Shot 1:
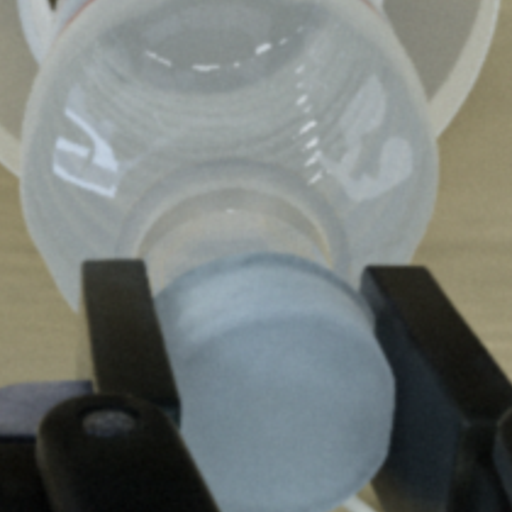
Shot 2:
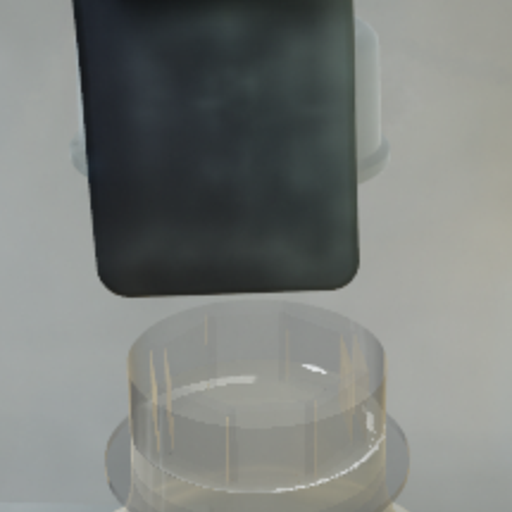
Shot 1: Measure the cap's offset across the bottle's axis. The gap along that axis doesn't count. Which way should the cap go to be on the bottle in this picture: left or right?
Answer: left
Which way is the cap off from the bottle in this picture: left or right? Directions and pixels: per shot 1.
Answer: right
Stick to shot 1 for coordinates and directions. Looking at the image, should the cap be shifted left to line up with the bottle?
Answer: Yes
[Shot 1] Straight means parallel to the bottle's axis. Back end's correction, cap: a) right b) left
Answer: b
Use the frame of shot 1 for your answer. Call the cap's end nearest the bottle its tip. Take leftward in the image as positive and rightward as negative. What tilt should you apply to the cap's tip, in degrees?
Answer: -7°
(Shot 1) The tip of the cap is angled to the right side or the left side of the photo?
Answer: It is angled to the left side.
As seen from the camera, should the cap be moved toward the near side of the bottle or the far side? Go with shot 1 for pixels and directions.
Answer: far
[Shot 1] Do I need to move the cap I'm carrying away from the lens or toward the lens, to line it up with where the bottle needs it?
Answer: I need to move it away from the lens.
